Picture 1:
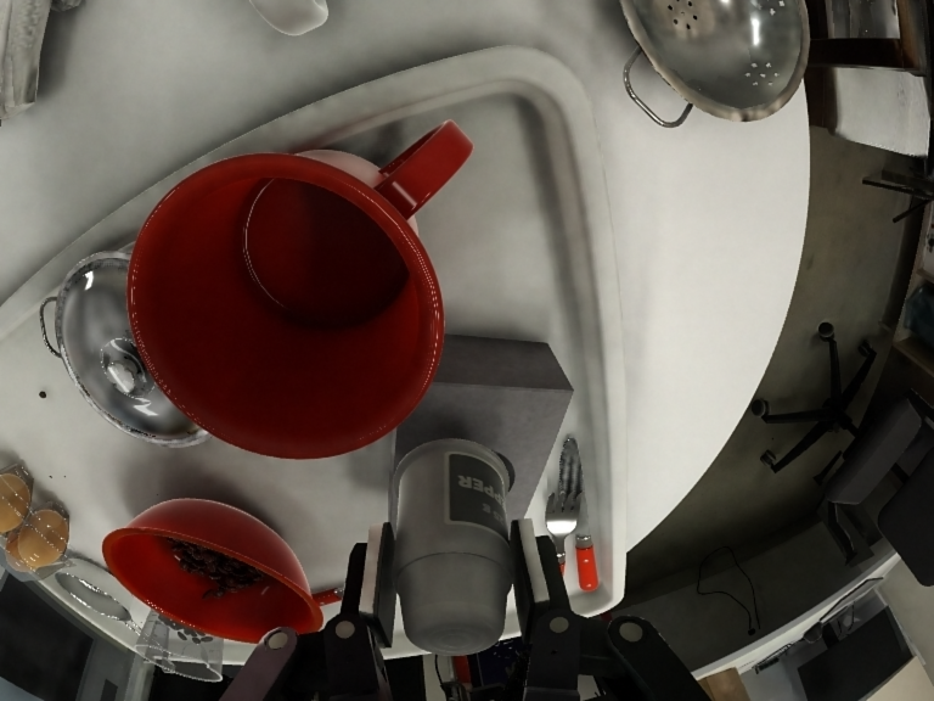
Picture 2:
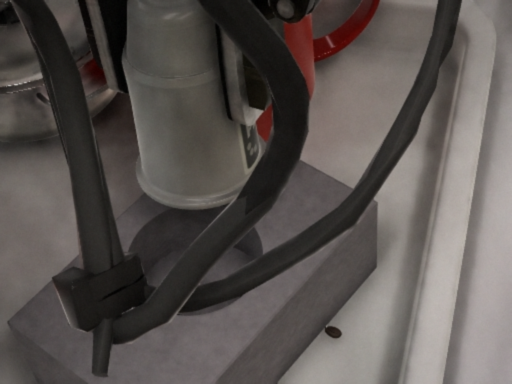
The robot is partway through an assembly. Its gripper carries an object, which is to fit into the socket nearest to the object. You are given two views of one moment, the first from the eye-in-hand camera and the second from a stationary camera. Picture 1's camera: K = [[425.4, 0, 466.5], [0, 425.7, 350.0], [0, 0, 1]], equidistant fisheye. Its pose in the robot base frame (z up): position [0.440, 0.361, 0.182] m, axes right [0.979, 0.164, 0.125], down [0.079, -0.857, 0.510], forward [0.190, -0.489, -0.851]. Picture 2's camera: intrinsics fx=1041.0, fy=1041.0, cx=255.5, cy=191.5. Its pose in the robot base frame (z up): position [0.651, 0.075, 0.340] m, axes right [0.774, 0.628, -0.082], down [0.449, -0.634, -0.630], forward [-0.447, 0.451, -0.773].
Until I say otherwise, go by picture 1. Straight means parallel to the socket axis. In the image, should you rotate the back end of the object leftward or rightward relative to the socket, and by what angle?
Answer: Rightward, 4°
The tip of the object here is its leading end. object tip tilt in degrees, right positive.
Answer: 4
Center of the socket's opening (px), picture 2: (194, 257)
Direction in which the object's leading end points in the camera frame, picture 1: [-0.04, -0.41, 0.91]
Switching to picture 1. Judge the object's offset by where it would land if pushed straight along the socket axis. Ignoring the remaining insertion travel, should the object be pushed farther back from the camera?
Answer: Yes.
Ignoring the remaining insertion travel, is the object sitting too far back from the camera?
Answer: No.
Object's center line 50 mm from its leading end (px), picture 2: (182, 46)
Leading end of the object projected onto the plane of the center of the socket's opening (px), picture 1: (447, 449)
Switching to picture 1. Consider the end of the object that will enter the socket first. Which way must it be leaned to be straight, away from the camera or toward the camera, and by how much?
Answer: Toward the camera, 7°
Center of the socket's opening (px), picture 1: (465, 483)
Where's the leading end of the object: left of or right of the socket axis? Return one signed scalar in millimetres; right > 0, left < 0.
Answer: -6.1
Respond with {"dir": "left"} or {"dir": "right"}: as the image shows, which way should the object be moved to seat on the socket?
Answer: {"dir": "right"}
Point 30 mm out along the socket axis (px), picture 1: (474, 534)
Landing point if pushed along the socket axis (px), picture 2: (209, 201)
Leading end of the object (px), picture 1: (451, 483)
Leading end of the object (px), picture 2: (202, 165)
